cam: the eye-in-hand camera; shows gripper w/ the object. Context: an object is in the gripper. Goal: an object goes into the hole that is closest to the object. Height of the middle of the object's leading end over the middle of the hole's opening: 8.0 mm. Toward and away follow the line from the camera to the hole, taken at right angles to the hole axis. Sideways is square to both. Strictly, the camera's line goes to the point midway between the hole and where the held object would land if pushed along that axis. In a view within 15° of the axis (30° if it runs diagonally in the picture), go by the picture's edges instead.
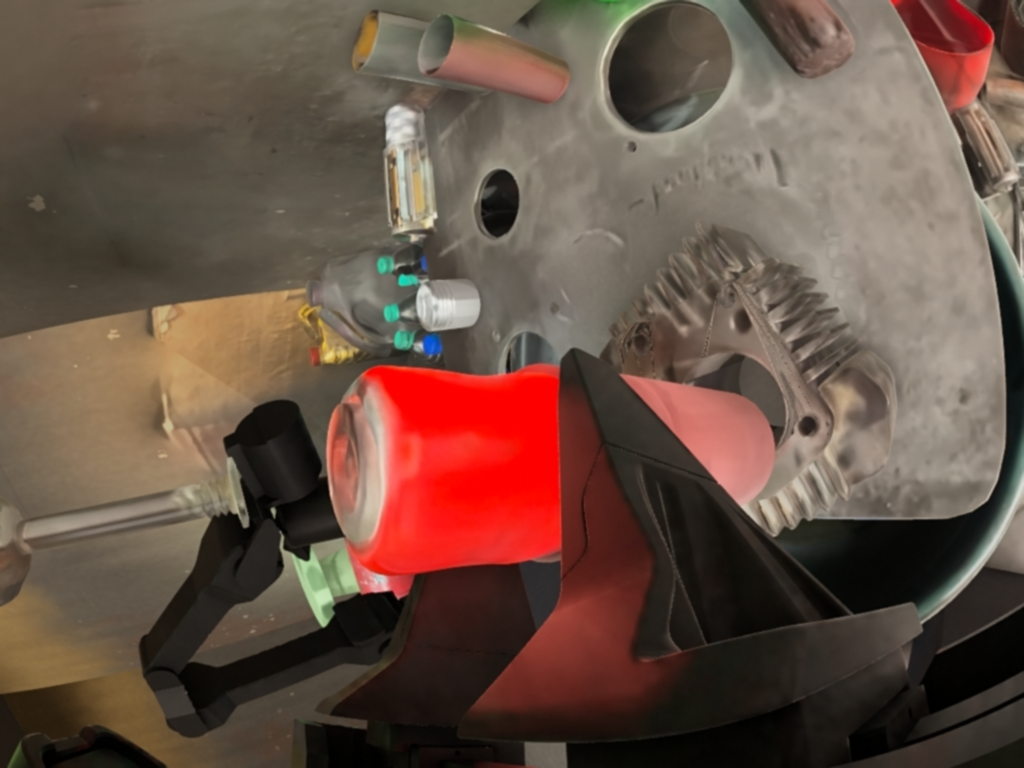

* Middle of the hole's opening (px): (728, 412)
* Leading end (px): (720, 451)
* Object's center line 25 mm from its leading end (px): (689, 454)
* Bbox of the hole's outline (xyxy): [678, 352, 784, 469]
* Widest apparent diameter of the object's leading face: 117 px
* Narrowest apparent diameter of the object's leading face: 102 px
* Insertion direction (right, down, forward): [0.76, -0.17, 0.62]
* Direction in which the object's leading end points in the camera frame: [0.80, 0.08, 0.60]
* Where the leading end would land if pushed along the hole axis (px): (728, 445)
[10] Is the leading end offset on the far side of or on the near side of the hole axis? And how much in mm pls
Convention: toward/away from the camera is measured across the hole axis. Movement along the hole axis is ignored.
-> 8 mm to the far side
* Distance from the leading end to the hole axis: 14 mm
